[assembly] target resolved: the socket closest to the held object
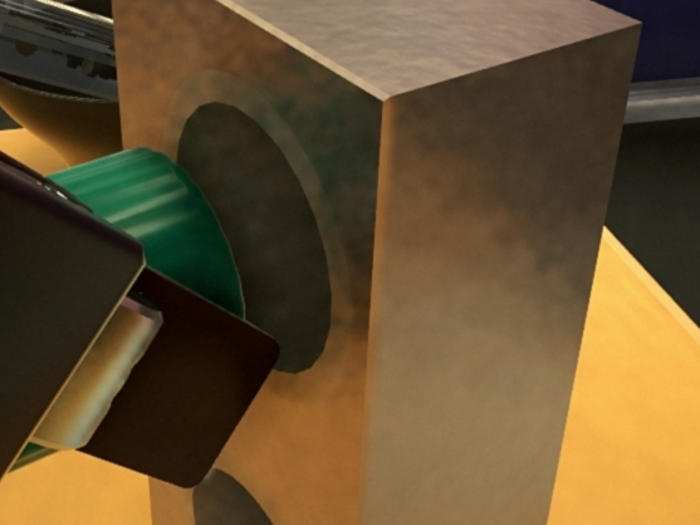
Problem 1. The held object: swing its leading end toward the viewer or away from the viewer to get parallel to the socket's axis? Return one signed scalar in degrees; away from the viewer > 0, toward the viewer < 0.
0
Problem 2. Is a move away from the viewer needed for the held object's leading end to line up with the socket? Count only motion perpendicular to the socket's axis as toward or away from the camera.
no
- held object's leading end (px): (183, 262)
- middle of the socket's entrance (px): (247, 240)
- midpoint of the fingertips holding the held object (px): (155, 348)
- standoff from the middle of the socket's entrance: 0.003 m
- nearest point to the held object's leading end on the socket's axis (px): (225, 248)
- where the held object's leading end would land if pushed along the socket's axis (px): (204, 254)
